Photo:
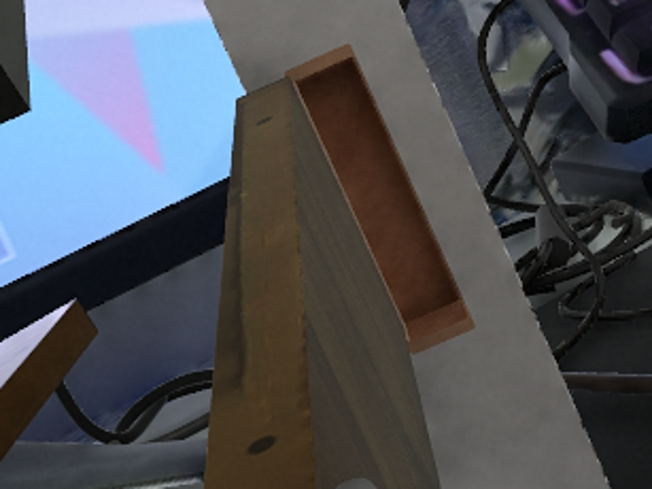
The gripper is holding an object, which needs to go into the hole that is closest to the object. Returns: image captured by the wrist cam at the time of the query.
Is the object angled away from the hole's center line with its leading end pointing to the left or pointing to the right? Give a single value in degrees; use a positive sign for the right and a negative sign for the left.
-1.0
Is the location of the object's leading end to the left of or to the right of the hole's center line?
Left
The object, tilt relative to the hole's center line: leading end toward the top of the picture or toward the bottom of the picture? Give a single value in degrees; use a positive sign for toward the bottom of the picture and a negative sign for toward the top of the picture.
-5.6
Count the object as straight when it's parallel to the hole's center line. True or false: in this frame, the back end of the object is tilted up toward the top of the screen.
False
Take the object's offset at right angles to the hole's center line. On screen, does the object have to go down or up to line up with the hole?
Up
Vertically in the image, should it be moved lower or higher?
Higher
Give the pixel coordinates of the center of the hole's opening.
(381, 202)
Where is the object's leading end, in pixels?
(321, 215)
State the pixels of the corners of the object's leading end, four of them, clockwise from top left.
(235, 98), (289, 74), (404, 328), (352, 349)
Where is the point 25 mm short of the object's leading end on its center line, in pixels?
(325, 252)
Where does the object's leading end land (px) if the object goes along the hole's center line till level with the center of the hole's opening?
(321, 207)
